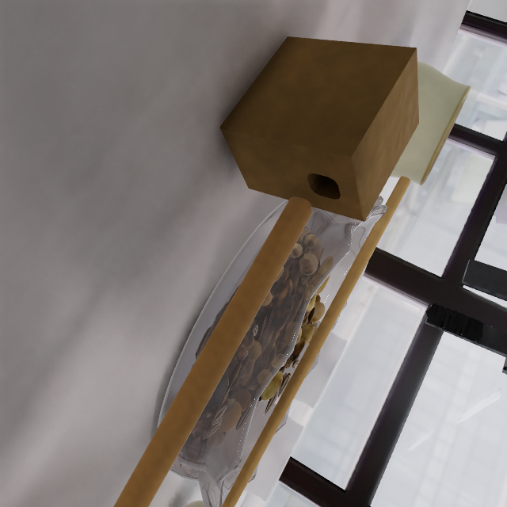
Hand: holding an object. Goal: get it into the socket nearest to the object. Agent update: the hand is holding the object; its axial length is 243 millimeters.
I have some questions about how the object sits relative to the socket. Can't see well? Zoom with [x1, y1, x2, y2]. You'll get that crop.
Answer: [230, 160, 360, 290]
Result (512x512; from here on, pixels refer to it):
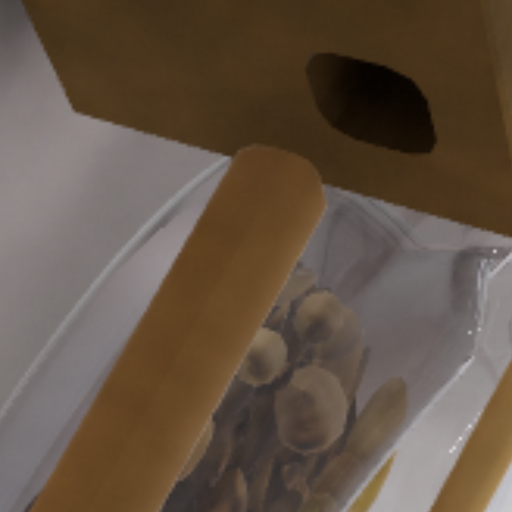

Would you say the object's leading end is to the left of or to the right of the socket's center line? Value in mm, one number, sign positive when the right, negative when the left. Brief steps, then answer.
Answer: Leading end at (287, 170), socket at (370, 104)
Gap along the axis ≈ 7.3 mm
Pushed straight in, it lands at (332, 97)
Its miss has a component of 35.4 px to the left
Scale that way ≈ 13.26 px/mm
Offset = 35.4 / 13.26 = 2.7 mm
Answer: -2.7

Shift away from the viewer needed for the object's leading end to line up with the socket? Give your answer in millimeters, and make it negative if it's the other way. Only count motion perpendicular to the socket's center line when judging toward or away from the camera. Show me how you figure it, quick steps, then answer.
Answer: Leading end at (287, 170), socket at (370, 104)
Gap along the axis ≈ 7.3 mm
Pushed straight in, it lands at (332, 97)
Its miss has a component of 13.9 px away from the viewer
Scale that way ≈ 6.91 px/mm
Offset = 13.9 / 6.91 = 2.0 mm
Answer: -2.0

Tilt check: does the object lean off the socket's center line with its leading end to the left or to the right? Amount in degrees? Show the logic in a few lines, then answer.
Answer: Leading end at (287, 170)
20 mm back along its center line: (163, 391)
If it were straight, that would be at (155, 383)
The difference has a component of 10.0 px to the right
At about 14.05 px/mm, that's 10.0 / 14.05 = 0.7 mm
Its rear end leans asin(0.7 / 20) = 2° that way, so its leading end points to the left
Answer: 2° left

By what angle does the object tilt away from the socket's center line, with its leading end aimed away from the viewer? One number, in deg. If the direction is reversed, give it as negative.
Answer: -2
